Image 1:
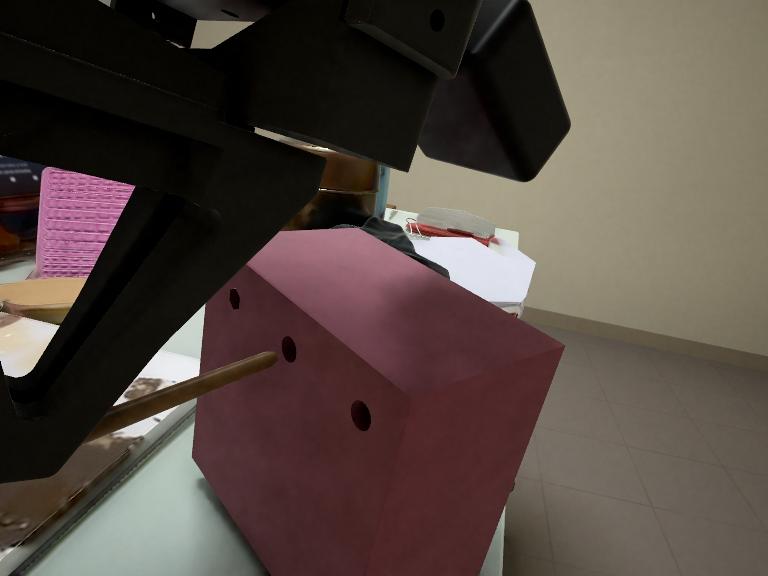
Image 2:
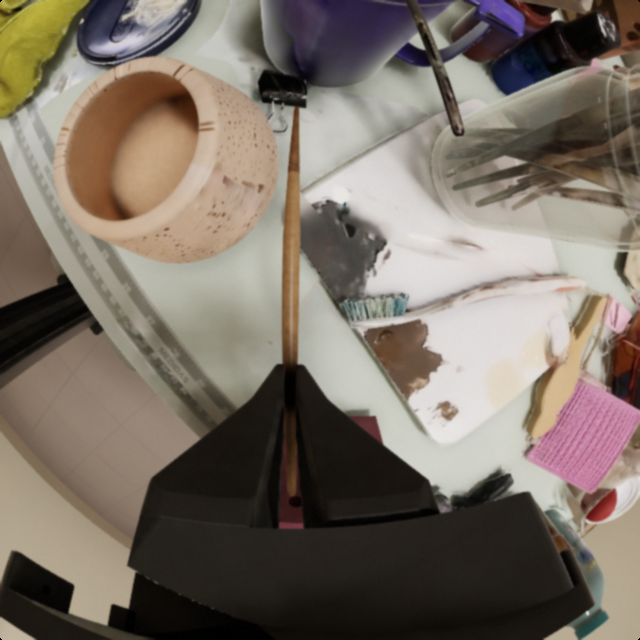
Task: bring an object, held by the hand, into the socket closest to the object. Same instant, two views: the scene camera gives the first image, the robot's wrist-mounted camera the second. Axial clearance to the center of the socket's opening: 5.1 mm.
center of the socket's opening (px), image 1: (288, 349)
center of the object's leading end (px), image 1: (275, 356)
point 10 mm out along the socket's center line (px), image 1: (253, 356)
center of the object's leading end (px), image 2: (292, 494)
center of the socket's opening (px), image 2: (296, 501)
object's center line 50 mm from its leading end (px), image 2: (290, 395)
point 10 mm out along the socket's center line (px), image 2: (295, 488)
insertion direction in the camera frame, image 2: [-0.03, 0.95, 0.30]
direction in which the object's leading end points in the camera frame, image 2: [-0.02, 0.99, 0.13]
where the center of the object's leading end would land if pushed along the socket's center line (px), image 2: (292, 501)
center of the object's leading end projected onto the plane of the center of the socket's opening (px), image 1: (292, 352)

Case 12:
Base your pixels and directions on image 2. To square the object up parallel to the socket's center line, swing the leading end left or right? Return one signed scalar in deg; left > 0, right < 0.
-1

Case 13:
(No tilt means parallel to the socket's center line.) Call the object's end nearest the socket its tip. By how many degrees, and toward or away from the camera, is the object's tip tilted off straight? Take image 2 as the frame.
10 degrees, toward the camera.

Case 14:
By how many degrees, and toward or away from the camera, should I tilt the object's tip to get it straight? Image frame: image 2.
10 degrees, away from the camera.

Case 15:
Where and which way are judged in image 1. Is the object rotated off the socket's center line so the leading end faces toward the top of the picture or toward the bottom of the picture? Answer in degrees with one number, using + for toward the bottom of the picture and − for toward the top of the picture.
-8

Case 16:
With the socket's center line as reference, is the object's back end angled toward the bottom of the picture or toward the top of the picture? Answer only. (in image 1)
down

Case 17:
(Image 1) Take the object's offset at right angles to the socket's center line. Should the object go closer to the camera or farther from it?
Farther
